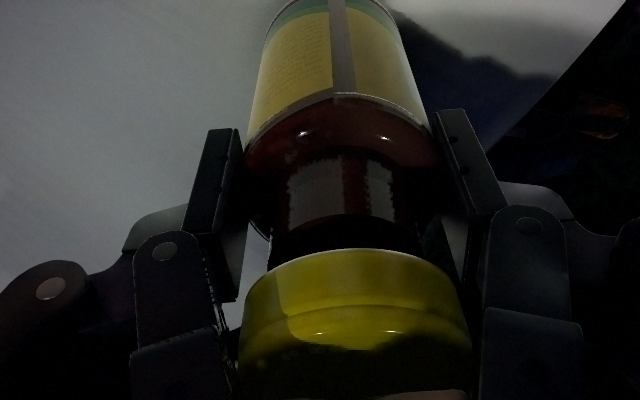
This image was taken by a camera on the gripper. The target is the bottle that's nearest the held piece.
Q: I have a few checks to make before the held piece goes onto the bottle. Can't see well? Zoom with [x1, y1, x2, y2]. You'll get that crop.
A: [160, 80, 480, 400]
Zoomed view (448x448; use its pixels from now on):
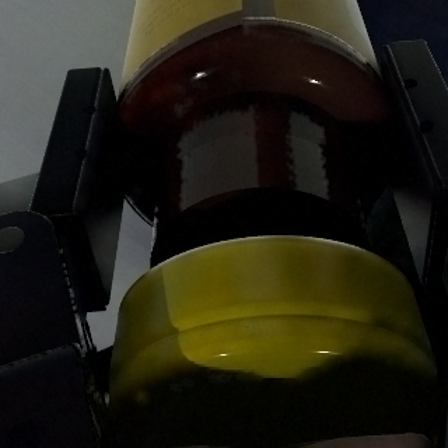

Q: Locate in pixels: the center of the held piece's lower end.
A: (266, 322)

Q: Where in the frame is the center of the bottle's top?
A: (260, 268)

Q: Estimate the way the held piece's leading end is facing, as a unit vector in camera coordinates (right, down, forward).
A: [-0.03, -0.75, 0.67]

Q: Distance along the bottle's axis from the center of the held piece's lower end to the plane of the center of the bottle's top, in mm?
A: 10 mm

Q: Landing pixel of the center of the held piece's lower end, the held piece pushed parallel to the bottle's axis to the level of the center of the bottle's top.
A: (262, 265)

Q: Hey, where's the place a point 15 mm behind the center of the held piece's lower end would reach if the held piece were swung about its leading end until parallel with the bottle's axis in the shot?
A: (273, 428)

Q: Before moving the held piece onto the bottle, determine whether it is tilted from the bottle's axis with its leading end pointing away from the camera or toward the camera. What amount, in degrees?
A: Toward, 7.2°

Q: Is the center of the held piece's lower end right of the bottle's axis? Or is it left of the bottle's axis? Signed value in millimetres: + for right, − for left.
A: 0

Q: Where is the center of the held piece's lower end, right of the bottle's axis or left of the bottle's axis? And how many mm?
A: 0 mm

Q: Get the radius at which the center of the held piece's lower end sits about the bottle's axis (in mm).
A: 1 mm
